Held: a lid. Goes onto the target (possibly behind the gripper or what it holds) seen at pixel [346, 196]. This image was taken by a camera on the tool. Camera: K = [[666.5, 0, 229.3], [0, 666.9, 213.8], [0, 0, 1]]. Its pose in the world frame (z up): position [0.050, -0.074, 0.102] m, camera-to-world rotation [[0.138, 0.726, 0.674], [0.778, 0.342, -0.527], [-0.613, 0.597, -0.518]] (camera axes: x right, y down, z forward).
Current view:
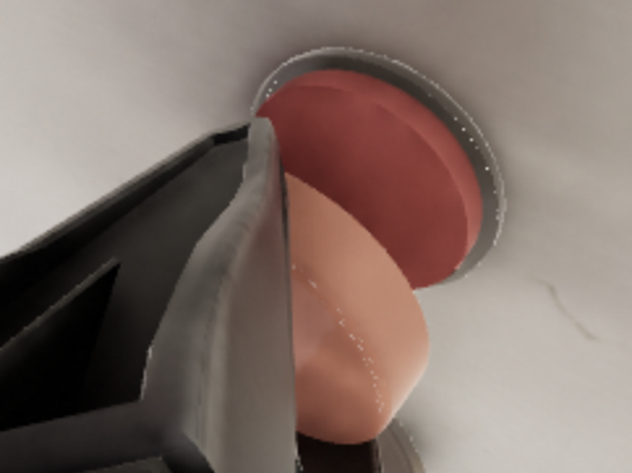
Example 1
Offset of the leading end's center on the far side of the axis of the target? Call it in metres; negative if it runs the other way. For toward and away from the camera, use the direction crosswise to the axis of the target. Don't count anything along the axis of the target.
0.007
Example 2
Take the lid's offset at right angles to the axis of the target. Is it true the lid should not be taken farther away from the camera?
Yes
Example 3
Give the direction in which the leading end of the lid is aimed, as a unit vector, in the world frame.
[-0.01, 0.02, -1.00]
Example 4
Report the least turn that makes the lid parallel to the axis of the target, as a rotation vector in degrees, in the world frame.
[-1, 0, 0]
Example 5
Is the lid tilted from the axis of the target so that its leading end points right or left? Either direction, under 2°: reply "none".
none
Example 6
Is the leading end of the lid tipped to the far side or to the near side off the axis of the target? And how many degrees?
near side, 1°
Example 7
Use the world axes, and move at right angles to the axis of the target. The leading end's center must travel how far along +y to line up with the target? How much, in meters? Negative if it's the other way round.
0.001
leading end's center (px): [291, 284]
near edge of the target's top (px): [408, 124]
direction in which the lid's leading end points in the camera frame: [0.62, -0.60, 0.51]
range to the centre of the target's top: 13.1 cm
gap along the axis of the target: 0.019 m
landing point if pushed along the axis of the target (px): [344, 222]
